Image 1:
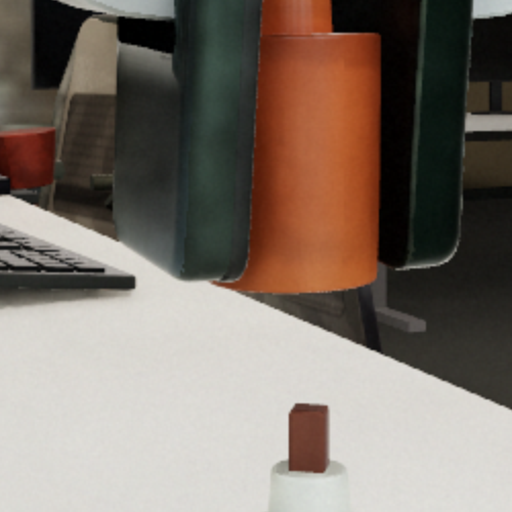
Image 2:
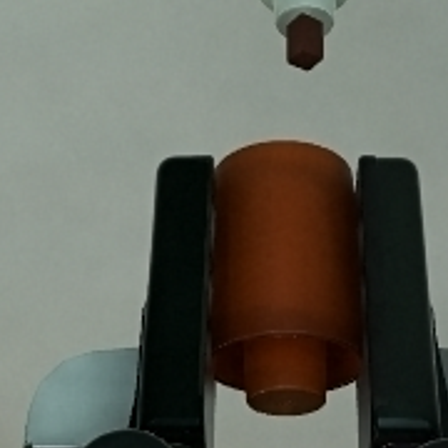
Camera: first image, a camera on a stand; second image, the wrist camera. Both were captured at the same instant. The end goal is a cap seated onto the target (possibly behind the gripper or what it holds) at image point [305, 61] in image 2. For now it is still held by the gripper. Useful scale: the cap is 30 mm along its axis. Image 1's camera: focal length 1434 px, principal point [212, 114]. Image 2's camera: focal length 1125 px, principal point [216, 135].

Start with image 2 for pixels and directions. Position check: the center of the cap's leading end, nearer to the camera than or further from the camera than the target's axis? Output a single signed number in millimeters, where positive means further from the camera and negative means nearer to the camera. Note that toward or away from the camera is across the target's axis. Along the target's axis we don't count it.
9.9
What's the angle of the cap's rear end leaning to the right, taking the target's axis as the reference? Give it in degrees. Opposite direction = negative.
1
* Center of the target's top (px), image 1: [309, 407]
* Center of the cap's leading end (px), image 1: [290, 279]
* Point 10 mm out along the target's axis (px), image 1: [308, 306]
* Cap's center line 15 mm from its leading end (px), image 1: [288, 137]
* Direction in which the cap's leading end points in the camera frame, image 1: [0.02, 1.00, 0.05]
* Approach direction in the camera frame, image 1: [0.01, 1.00, 0.04]
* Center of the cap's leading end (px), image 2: [282, 177]
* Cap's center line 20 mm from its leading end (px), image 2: [284, 321]
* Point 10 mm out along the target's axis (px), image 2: [306, 127]
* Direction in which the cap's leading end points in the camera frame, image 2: [0.02, -0.84, 0.55]
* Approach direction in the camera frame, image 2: [0.03, -0.84, 0.55]
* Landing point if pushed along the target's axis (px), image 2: [282, 106]
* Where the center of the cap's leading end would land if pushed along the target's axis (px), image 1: [291, 383]
